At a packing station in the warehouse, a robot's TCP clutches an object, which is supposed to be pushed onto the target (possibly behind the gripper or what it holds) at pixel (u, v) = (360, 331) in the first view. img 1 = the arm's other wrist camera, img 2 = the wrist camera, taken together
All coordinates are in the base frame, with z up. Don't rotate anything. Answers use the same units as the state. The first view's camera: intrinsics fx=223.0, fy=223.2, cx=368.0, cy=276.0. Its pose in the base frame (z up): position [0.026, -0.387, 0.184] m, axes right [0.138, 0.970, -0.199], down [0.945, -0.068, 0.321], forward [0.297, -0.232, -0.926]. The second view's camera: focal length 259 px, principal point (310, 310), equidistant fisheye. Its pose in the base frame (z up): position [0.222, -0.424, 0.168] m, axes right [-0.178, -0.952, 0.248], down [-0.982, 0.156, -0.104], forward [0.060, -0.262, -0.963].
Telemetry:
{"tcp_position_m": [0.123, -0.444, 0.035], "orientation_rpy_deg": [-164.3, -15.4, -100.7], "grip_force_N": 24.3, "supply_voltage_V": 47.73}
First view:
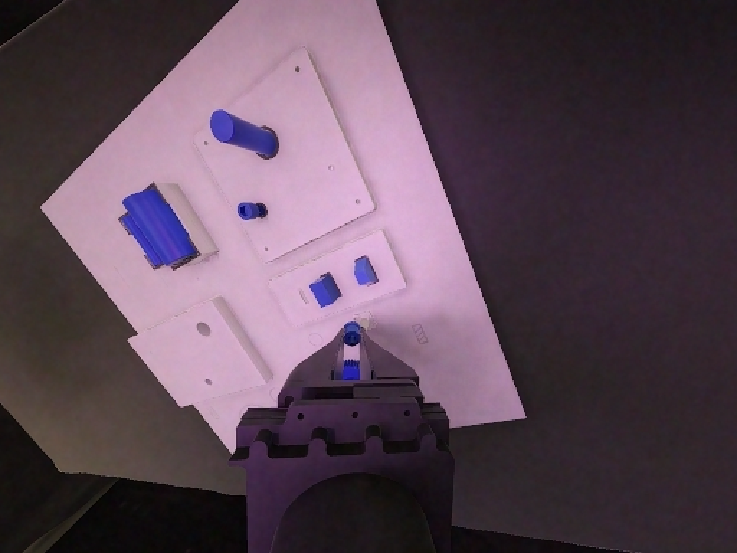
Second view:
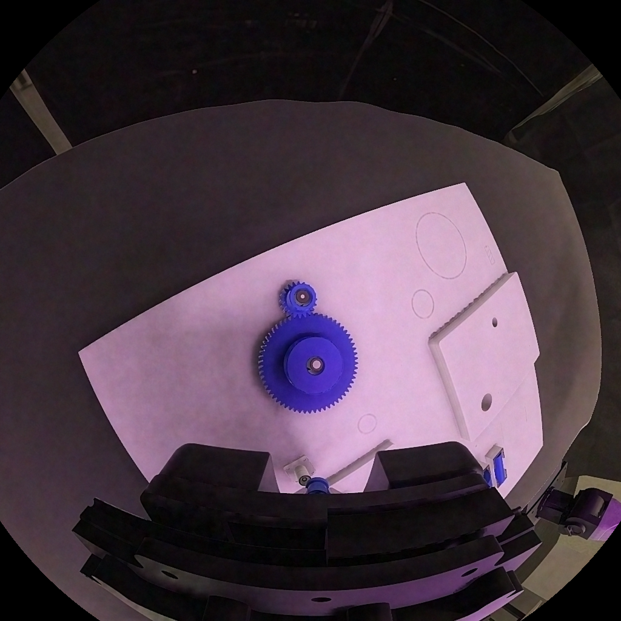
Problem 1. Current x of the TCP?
0.123
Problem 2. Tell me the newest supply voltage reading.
47.73 V
